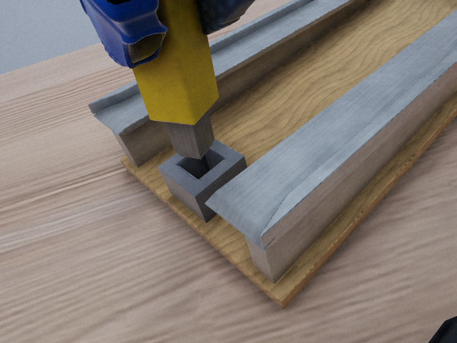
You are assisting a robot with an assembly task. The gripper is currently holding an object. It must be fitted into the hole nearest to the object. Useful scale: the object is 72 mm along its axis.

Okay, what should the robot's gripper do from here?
Tilt the object's rear end 5 deg to the left and 5 deg nearer to the camera, pivoting on its lower end. Roll it 24 deg clockwise, as seen from its rear end. Shift the object 5.3 mm further from the camera. Then slide it straight in.
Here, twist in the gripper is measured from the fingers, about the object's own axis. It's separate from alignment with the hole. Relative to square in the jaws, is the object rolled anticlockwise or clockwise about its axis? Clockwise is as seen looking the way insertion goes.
anticlockwise
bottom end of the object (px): (196, 150)
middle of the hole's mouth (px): (199, 161)
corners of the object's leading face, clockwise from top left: (191, 141), (214, 144), (201, 160), (178, 157)
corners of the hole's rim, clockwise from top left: (176, 164), (202, 145), (223, 158), (197, 179)
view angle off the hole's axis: 49 deg
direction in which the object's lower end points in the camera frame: [0.16, 0.76, 0.63]
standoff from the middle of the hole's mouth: 10.5 mm
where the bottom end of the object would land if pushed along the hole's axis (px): (203, 169)
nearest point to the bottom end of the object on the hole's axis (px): (192, 143)
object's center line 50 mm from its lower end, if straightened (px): (148, 27)
